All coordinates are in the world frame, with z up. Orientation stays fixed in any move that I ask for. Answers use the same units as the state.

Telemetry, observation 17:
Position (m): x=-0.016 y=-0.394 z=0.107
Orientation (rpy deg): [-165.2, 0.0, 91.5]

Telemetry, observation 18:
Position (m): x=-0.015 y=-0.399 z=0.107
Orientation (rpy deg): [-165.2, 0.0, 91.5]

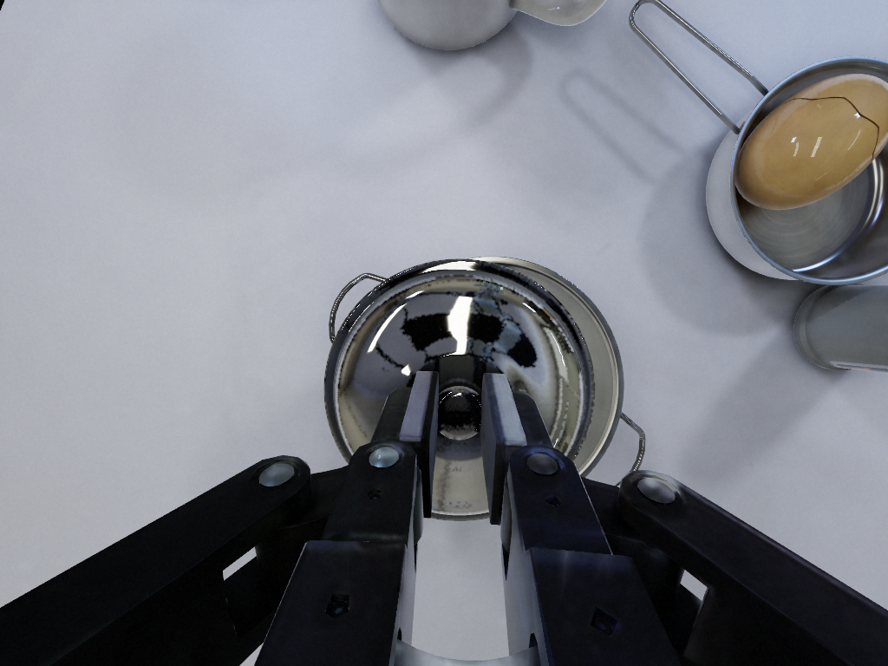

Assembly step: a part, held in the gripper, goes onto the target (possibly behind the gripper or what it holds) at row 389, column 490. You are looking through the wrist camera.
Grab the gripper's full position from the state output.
x=-0.015 y=-0.399 z=0.107
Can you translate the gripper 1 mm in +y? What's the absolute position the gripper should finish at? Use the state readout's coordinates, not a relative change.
x=-0.015 y=-0.398 z=0.107
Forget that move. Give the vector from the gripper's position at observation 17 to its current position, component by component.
x=0.001 y=-0.005 z=0.000
